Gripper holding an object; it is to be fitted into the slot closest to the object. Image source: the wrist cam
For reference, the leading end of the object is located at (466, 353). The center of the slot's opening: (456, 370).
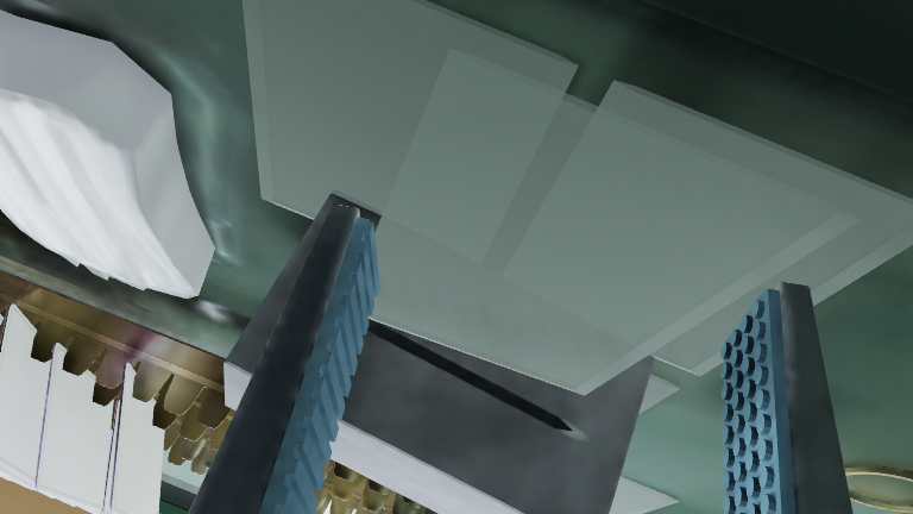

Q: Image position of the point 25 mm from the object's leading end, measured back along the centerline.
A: (501, 315)

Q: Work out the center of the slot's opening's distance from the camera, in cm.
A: 17.9 cm

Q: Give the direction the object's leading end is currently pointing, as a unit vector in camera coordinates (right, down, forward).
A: [-0.29, 0.44, 0.85]

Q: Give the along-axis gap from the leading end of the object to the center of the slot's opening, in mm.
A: 1.7

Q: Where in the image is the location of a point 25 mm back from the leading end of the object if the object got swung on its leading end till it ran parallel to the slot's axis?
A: (500, 319)

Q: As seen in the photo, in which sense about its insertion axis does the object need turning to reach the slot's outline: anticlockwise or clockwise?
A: clockwise

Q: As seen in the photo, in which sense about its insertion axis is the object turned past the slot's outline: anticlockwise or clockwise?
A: anticlockwise

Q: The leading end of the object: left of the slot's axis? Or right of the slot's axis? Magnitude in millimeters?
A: 2.3 mm right

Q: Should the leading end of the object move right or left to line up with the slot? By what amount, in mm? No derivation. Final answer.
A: 2.3 mm left

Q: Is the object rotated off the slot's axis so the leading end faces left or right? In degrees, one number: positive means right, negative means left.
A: -1

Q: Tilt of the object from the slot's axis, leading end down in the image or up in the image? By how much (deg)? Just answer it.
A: 2° down

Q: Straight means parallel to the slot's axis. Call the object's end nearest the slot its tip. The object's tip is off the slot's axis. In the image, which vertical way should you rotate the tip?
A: Up

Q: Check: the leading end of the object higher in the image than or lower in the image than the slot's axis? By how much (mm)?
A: 3.9 mm higher

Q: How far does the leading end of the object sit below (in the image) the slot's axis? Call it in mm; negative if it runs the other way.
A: -3.9
